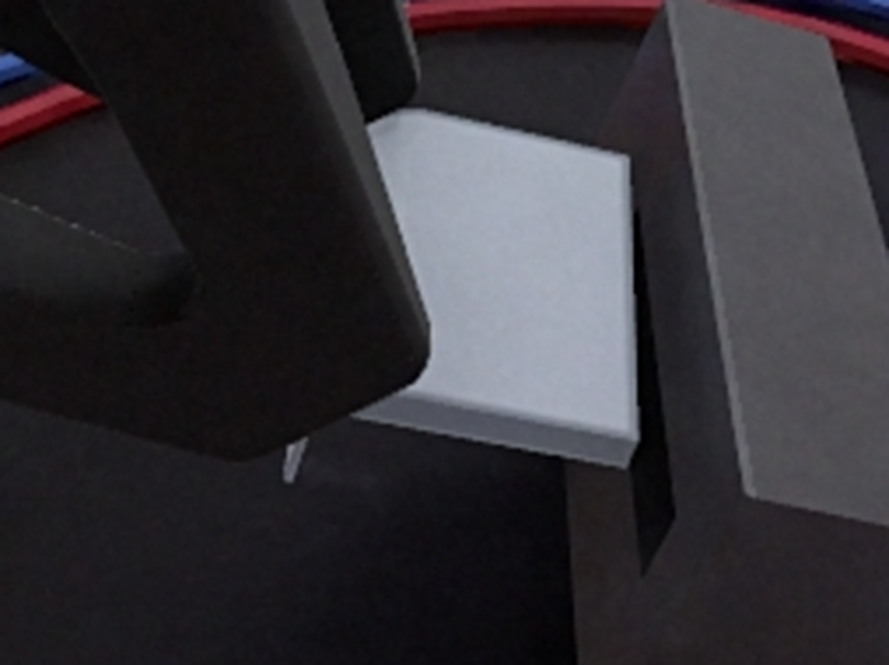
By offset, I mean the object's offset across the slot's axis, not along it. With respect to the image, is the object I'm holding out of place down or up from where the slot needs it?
up
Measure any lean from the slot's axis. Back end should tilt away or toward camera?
toward
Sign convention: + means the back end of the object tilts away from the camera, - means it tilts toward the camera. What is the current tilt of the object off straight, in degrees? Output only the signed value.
+4.3
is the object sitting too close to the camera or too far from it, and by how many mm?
too close to the camera, 5.6 mm
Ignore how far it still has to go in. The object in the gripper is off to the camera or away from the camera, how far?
To the camera, 5.6 mm.
